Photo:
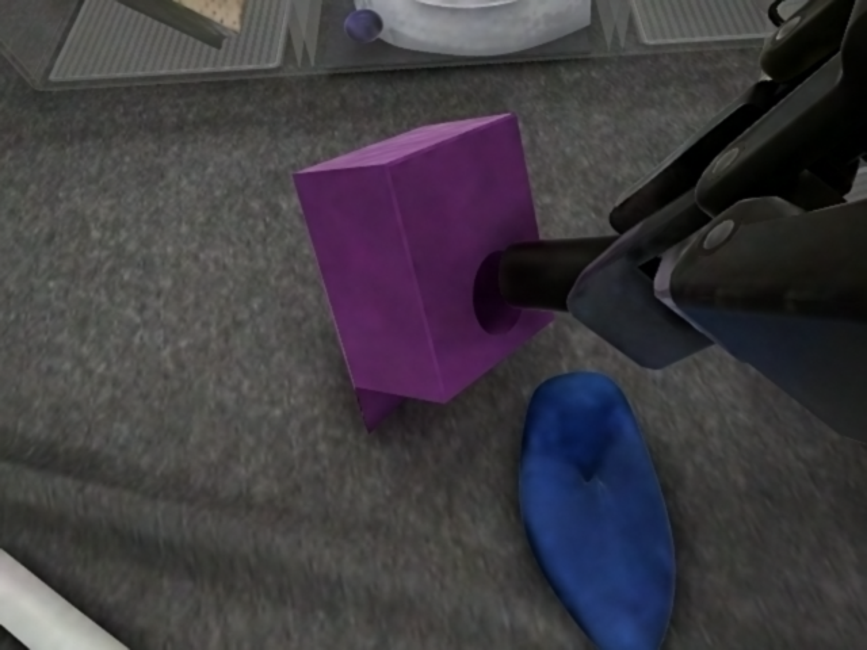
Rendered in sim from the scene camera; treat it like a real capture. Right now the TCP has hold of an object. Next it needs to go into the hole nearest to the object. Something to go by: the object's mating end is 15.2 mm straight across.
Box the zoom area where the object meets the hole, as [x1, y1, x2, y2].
[410, 170, 610, 370]
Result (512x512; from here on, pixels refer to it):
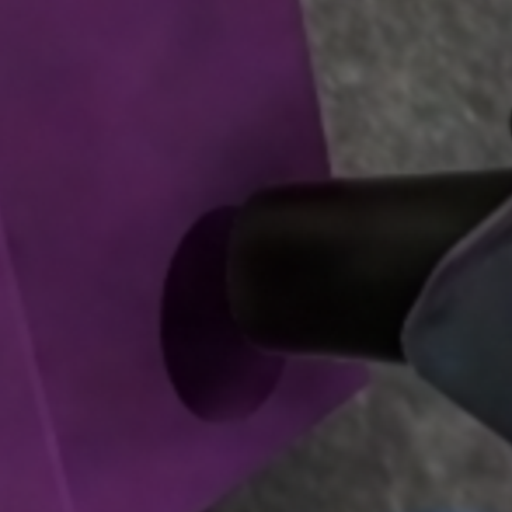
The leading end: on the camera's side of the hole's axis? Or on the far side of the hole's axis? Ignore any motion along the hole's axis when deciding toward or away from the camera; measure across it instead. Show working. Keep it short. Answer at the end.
Leading end at (272, 267), hole at (229, 315)
Gap along the axis ≈ 2.3 mm
Pushed straight in, it lands at (250, 267)
Its miss has a component of 18.0 px away from the camera
Scale that way ≈ 7.3 px/mm
Offset = 18.0 / 7.3 = 2.5 mm
So: Far side
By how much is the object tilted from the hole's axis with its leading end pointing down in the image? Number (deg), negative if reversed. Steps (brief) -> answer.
Leading end at (272, 267)
10 mm back along its center line: (380, 268)
If it were straight, that would be at (376, 271)
The difference has a component of 2.5 px up in the image
At about 12.76 px/mm, that's 2.5 / 12.76 = 0.2 mm
Its rear end leans asin(0.2 / 10) = 1° that way, so its leading end points down in the image
So: 1
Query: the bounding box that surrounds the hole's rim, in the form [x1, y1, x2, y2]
[160, 205, 293, 425]
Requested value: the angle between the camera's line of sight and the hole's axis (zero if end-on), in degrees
53°
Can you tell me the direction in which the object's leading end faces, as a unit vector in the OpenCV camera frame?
[-0.78, -0.05, 0.62]
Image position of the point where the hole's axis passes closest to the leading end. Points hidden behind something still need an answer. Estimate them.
(252, 316)
